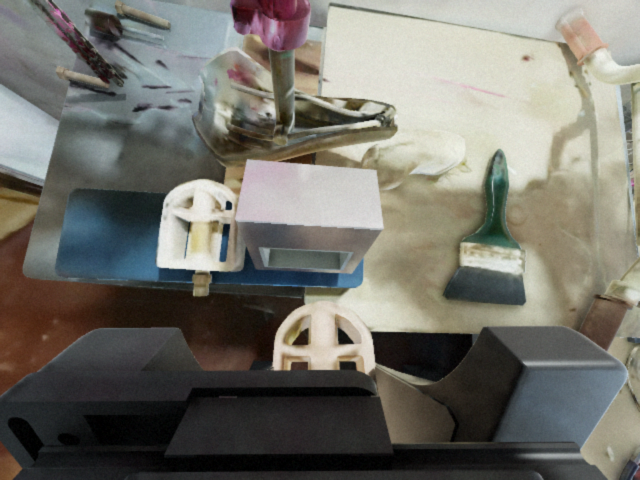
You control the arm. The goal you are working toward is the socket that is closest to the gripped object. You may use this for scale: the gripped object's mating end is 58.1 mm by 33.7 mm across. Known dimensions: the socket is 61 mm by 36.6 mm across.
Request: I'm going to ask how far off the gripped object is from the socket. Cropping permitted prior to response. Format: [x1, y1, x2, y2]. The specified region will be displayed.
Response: [220, 210, 430, 420]
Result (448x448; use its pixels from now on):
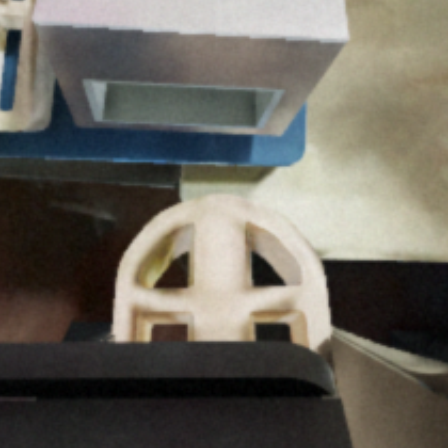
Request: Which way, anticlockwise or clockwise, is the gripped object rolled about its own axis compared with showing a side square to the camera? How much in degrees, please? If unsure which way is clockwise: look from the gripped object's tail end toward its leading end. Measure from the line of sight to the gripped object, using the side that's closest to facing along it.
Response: clockwise, 0.5 degrees
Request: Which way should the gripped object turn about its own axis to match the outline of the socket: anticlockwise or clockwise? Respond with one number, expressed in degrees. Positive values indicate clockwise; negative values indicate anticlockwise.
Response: 6.2
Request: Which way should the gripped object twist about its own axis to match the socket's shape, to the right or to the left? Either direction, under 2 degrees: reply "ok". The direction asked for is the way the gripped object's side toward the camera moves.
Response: right
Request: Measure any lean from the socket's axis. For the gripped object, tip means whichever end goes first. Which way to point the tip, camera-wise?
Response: Toward the camera.
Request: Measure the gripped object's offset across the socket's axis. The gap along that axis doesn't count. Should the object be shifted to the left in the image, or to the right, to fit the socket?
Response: It should be shifted to the left.
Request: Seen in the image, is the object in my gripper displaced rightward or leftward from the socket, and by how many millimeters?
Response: Rightward, 14 mm
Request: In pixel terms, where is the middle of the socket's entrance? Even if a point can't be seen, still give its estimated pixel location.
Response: x=182, y=106
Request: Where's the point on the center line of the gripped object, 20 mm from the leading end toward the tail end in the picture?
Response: x=220, y=274
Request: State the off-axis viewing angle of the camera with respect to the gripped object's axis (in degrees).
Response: 73.9 degrees
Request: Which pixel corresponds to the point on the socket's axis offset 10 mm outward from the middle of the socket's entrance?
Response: x=181, y=133
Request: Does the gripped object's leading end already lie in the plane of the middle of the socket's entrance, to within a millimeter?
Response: no
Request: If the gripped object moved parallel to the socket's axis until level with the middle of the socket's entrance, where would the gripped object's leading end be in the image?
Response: x=219, y=107
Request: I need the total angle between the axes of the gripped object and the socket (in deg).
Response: 5.9 degrees
